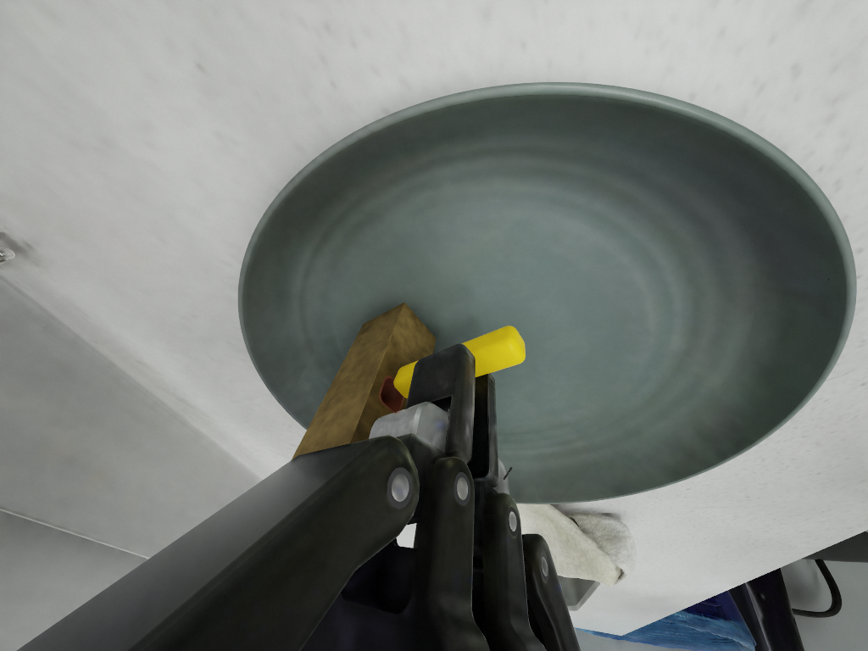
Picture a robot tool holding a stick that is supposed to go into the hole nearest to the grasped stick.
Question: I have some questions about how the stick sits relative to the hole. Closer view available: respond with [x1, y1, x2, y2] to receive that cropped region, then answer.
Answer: [340, 330, 440, 430]
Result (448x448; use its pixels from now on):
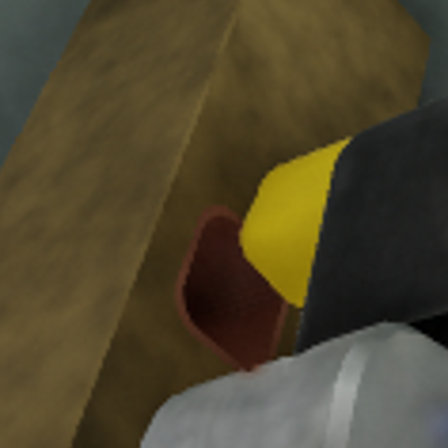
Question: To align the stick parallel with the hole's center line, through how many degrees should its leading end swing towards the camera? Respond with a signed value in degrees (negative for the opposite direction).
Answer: 1
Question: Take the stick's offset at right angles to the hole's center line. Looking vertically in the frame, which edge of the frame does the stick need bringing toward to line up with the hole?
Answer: The bottom edge
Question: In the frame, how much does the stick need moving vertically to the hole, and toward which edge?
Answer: 2.9 mm, toward the bottom edge
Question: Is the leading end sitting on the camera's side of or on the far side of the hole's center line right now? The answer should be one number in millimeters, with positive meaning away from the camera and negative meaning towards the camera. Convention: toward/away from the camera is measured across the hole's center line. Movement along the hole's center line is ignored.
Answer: 4.0
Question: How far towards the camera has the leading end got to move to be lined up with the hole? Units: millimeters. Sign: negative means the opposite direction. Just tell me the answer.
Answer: 4.0
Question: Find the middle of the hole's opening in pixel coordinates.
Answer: [236, 290]
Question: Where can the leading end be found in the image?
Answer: [275, 242]
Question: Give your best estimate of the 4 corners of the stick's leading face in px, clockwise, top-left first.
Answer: [259, 166], [323, 237], [291, 321], [222, 249]
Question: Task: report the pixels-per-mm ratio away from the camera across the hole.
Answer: 7.3
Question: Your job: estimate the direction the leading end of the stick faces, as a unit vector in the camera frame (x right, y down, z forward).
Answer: [-0.80, 0.36, 0.48]
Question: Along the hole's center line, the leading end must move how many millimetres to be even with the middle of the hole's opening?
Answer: 2.8 mm
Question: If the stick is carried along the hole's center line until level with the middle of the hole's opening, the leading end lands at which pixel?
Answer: [253, 250]
